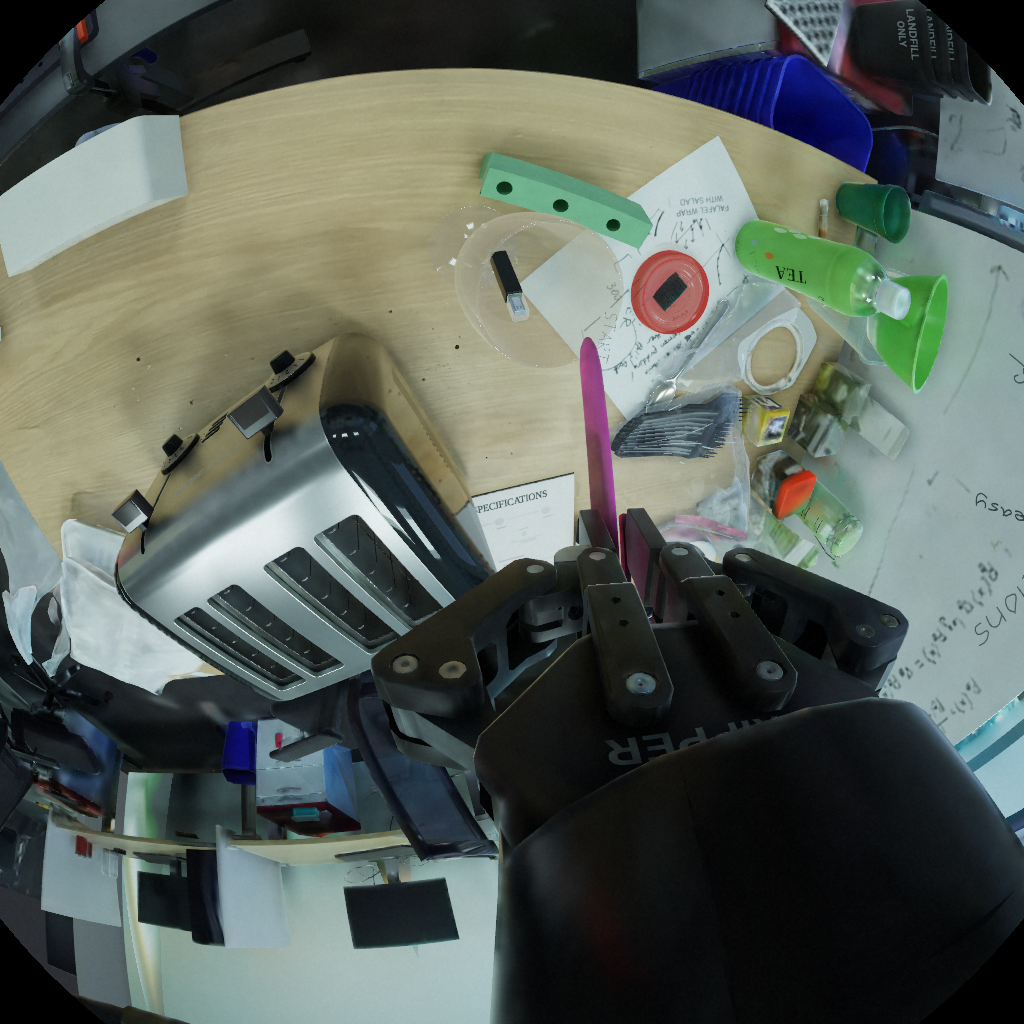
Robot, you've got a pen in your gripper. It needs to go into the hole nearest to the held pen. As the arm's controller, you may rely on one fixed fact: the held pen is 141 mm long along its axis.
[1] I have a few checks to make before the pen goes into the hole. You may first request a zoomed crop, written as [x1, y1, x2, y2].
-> [410, 130, 740, 460]
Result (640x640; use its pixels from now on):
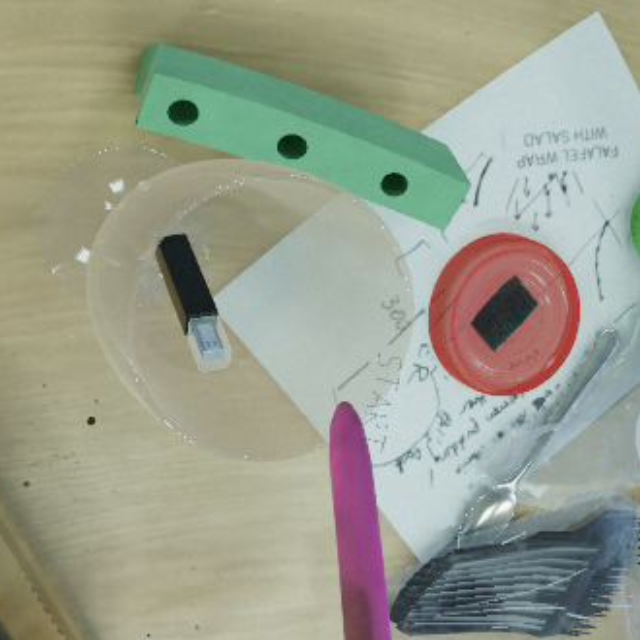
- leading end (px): (344, 402)
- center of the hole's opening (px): (292, 146)
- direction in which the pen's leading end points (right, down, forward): [-0.01, -0.96, 0.29]
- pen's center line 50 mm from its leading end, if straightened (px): (369, 552)
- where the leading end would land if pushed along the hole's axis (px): (292, 151)
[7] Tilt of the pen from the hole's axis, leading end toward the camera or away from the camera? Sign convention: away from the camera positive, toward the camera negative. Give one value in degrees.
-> -13
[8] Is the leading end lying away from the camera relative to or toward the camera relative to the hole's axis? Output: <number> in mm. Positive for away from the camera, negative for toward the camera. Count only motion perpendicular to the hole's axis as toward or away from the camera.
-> 2.1
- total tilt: 13°
